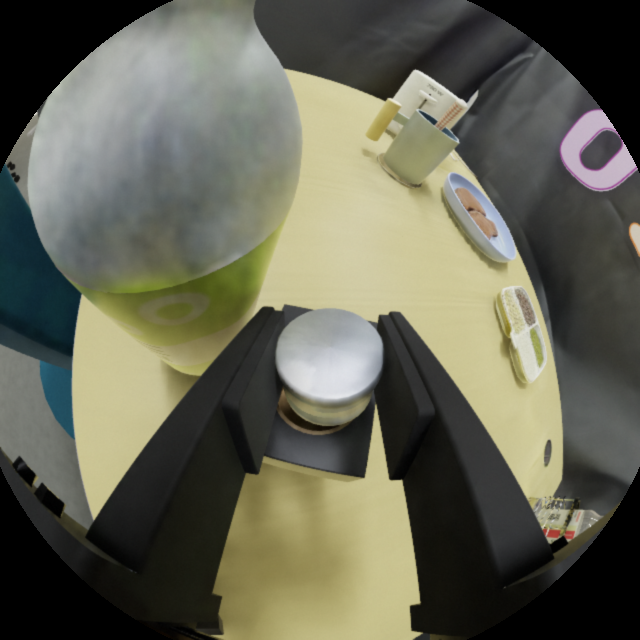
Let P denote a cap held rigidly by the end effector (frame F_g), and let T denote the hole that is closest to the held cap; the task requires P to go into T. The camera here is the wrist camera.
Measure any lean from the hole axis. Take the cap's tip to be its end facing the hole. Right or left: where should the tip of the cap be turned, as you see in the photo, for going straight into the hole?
left

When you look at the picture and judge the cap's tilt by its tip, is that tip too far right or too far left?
The tip is too far right.

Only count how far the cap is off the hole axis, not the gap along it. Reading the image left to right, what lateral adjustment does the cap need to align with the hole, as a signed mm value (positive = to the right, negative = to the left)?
-3.4 mm

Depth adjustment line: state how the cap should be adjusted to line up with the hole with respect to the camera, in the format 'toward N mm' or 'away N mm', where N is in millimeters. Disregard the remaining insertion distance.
away 4.0 mm

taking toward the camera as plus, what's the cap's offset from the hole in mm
+4.0 mm
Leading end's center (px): (328, 384)
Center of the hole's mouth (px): (317, 391)
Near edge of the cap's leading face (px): (322, 426)
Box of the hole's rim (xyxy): [276, 356, 358, 430]
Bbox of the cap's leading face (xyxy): [284, 348, 371, 426]
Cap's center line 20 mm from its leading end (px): (330, 352)
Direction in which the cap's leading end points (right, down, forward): [0.01, 0.64, 0.77]
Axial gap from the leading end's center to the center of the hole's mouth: 15.8 mm
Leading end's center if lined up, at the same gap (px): (320, 372)
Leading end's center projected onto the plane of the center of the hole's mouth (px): (325, 401)
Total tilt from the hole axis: 3.5 degrees
